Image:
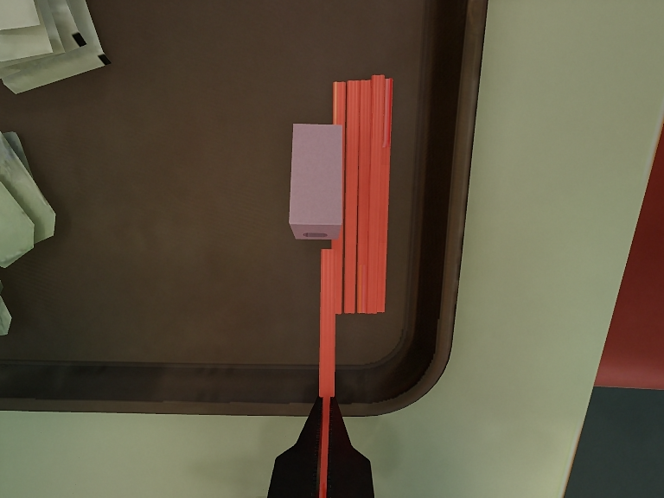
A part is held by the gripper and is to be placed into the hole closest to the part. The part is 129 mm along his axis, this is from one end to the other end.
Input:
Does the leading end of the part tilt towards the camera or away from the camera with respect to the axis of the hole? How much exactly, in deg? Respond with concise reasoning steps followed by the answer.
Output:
If it were straight, the part would be seen about 78° from end-on
It's seen about 83° from end-on
Its back end leans 83 - 78 = 5° away from the camera, so its leading end points towards the camera
So: Towards, 5 degrees

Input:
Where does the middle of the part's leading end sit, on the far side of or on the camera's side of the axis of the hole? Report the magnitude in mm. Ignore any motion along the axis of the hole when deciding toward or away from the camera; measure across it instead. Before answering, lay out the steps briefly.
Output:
Leading end at (328, 249), hole at (315, 235)
Gap along the axis ≈ 5.0 mm
Pushed straight in, it lands at (328, 239)
Its miss has a component of 3.7 px away from the camera
Scale that way ≈ 0.56 px/mm
Offset = 3.7 / 0.56 = 6.6 mm
So: Far side, 6.6 mm

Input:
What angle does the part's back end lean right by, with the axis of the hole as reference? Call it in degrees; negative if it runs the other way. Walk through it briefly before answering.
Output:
Leading end at (328, 249)
50 mm back along its center line: (327, 364)
If it were straight, that would be at (327, 366)
The difference has a component of 0.2 px right
At about 2.35 px/mm, that's 0.2 / 2.35 = 0.1 mm
Its back end leans asin(0.1 / 50) = 0° that way
So: 0
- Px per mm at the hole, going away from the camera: 0.6
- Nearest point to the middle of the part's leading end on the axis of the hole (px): (315, 246)
